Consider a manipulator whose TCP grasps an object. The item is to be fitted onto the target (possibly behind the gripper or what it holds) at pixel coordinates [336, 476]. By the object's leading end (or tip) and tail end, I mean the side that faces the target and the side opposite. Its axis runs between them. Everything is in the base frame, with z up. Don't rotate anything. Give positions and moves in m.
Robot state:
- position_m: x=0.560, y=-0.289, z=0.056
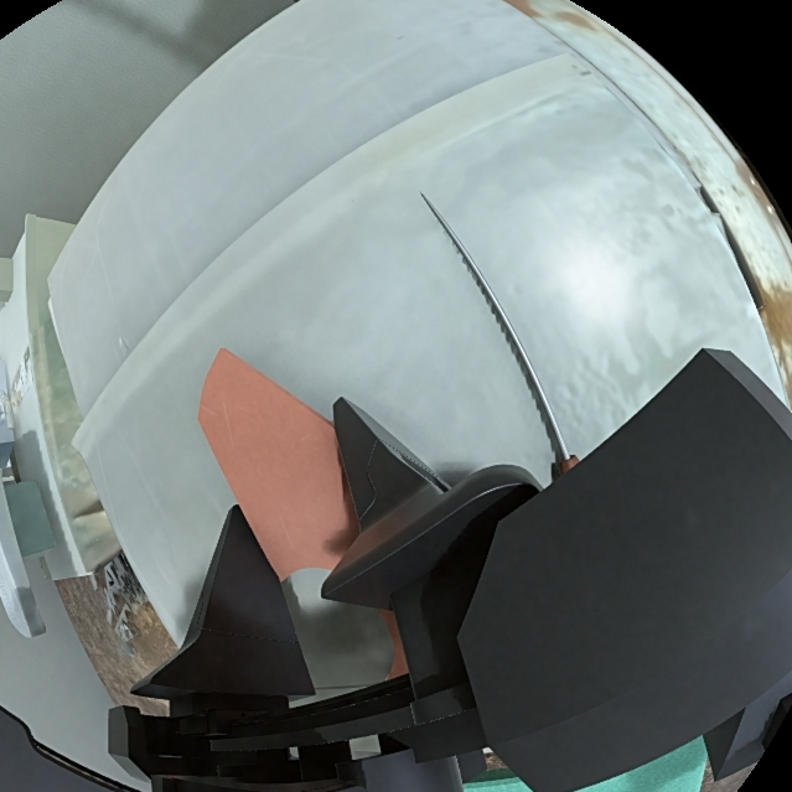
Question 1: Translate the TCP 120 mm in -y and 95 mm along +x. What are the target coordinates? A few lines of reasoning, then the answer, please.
Now at x=0.560, y=-0.289, z=0.056
Move by x=0.095, y=-0.120, z=0.000
x: 0.560 + 0.095 = 0.655
y: -0.289 - 0.120 = -0.409
z: 0.056 + 0.000 = 0.056
Final answer: x=0.655, y=-0.409, z=0.056
